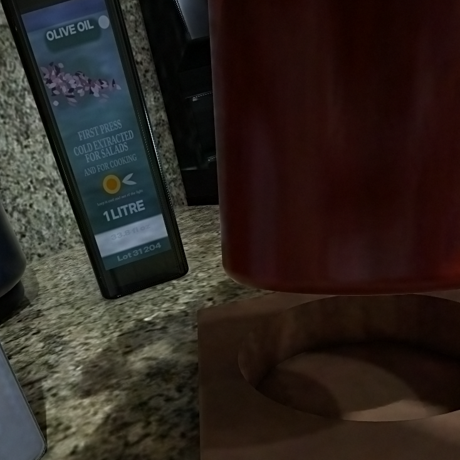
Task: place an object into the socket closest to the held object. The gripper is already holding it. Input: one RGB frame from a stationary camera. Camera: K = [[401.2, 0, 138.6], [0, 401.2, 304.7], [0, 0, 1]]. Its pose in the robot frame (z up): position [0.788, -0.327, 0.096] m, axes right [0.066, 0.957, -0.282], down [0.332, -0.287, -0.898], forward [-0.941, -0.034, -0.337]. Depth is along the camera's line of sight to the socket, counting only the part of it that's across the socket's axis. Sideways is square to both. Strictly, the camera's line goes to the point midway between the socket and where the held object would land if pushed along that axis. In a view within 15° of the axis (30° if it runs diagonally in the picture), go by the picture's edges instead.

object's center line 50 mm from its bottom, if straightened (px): (332, 79)
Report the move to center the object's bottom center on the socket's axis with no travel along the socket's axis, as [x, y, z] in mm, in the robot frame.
[-1.5, 0.0, 0.0]
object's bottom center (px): (353, 272)
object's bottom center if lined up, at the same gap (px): (350, 271)
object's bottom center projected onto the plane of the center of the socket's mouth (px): (361, 344)
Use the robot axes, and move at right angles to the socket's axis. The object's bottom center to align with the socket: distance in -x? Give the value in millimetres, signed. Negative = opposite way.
1.5
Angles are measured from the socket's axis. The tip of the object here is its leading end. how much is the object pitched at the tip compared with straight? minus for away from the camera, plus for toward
+12°
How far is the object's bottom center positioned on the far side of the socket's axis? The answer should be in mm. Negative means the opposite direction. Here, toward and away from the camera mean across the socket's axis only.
-1.4
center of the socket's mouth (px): (358, 342)
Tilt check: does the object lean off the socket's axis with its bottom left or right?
left
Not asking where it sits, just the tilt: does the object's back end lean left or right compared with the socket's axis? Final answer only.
right
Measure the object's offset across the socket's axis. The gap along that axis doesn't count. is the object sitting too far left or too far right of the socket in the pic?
too far right
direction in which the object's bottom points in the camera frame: [0.10, 0.97, 0.21]
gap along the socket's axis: 23.4 mm
